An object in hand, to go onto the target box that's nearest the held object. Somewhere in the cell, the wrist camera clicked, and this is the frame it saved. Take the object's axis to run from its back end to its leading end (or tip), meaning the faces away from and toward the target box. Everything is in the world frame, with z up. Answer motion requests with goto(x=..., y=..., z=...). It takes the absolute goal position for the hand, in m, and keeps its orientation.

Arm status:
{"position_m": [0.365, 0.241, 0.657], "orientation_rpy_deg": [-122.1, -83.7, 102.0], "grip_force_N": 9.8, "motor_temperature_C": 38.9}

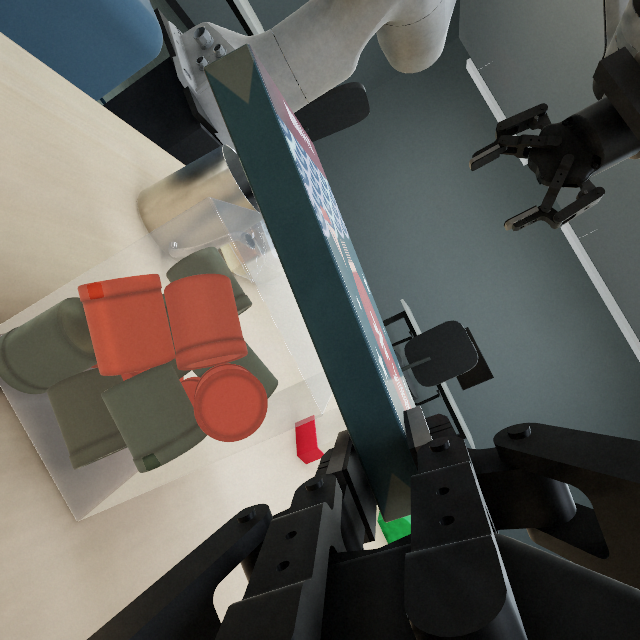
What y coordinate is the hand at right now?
0.241
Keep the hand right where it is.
goto(x=0.365, y=0.241, z=0.657)
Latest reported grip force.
9.8 N
